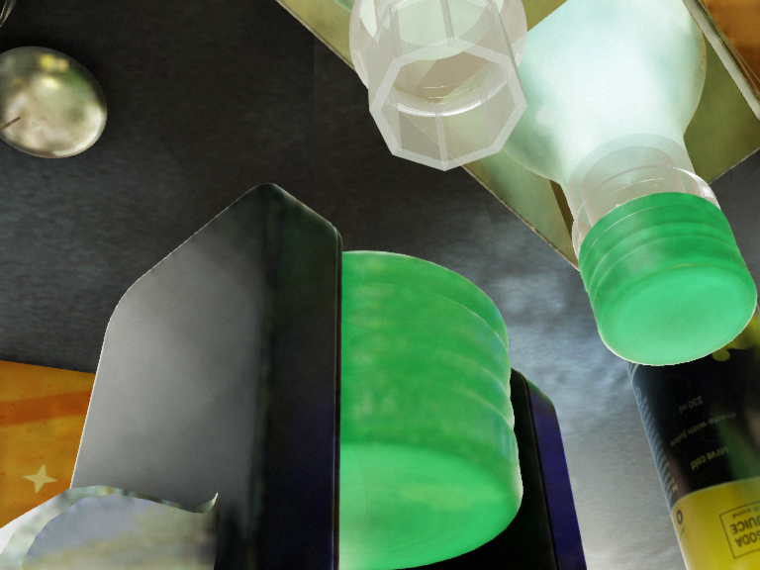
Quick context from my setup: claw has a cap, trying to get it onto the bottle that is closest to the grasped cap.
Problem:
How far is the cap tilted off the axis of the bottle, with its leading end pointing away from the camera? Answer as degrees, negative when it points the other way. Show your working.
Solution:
Leading end at (364,331)
10 mm back along its center line: (364,428)
If it were straight, that would be at (367,421)
The difference has a component of 6.5 px farther from the camera
At about 7.16 px/mm, that's 6.5 / 7.16 = 0.9 mm
Its back end leans asin(0.9 / 10) = 5° that way, so its leading end points closer to the camera
Answer: -5
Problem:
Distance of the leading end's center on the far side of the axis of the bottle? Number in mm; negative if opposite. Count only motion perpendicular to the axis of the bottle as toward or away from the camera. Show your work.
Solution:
Leading end at (364,331), bottle at (448,108)
Gap along the axis ≈ 42.0 mm
Pushed straight on, it lands at (357,80)
Its miss has a component of 37.8 px closer to the camera
Scale that way ≈ 6.77 px/mm
Offset = 37.8 / 6.77 = 5.6 mm
Answer: -5.6
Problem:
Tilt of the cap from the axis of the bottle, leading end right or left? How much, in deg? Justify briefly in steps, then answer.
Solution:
Leading end at (364,331)
10 mm back along its center line: (364,428)
If it were straight, that would be at (367,421)
The difference has a component of 4.0 px left
At about 11.99 px/mm, that's 4.0 / 11.99 = 0.3 mm
Its back end leans asin(0.3 / 10) = 2° that way, so its leading end points right
Answer: Right, 2 degrees
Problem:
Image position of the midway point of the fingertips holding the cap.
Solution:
(351,346)
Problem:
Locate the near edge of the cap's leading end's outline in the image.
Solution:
(346,239)
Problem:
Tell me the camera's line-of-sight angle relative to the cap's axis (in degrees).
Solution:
54 degrees
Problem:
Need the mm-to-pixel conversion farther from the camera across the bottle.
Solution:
6.6
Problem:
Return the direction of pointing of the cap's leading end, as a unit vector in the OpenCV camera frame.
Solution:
[-0.01, -0.77, 0.64]
